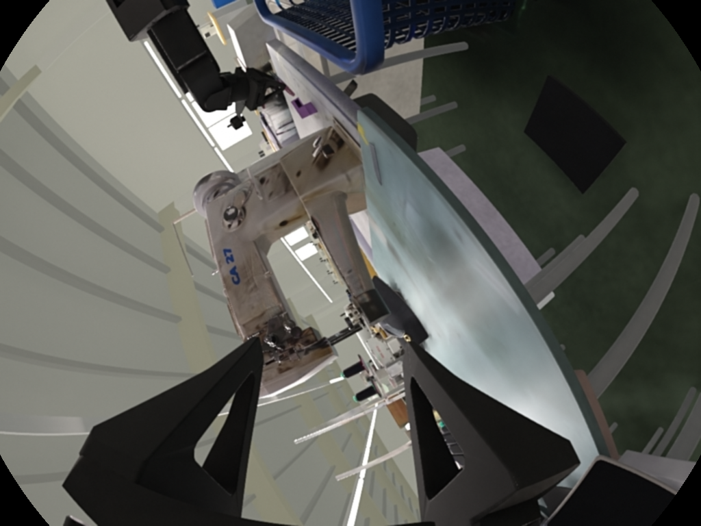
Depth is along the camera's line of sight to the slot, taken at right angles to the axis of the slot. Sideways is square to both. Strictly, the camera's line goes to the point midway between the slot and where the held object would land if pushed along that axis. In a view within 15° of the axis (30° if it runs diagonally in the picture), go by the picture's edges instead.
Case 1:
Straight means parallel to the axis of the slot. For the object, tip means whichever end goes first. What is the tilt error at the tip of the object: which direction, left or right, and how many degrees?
Right, 7°
